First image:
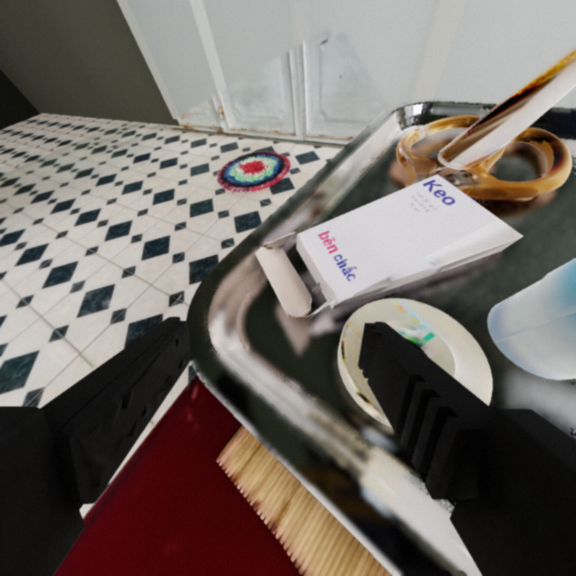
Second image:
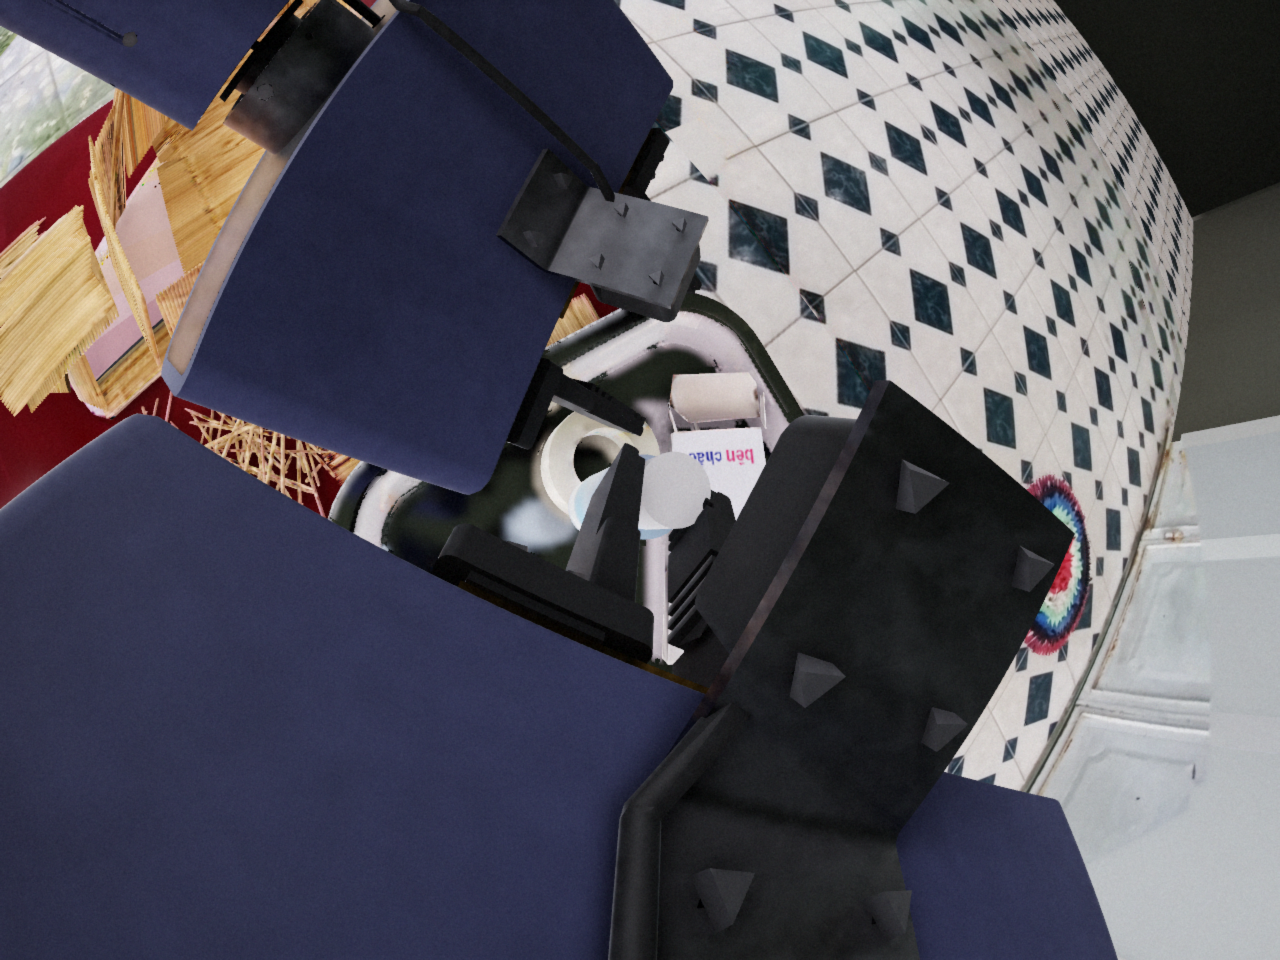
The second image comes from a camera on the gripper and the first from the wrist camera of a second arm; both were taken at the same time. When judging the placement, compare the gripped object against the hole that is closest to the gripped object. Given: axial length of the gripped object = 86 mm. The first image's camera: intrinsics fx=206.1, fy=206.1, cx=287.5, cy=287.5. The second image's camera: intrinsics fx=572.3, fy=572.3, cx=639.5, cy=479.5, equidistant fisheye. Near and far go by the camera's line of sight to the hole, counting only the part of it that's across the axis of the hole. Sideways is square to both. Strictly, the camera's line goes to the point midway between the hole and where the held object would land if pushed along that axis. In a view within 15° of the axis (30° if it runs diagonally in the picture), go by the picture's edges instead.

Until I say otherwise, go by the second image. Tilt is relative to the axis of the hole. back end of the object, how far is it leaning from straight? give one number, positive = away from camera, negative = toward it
-4°
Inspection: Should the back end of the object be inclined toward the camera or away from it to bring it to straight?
The back end should be inclined 4° away from the camera.
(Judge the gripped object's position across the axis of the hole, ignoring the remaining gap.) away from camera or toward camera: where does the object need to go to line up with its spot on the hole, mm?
away from camera, 17 mm
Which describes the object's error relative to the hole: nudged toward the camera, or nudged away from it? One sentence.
It's nudged toward the camera.
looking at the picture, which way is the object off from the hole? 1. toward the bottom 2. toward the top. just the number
1
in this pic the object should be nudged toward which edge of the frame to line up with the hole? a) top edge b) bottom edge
a
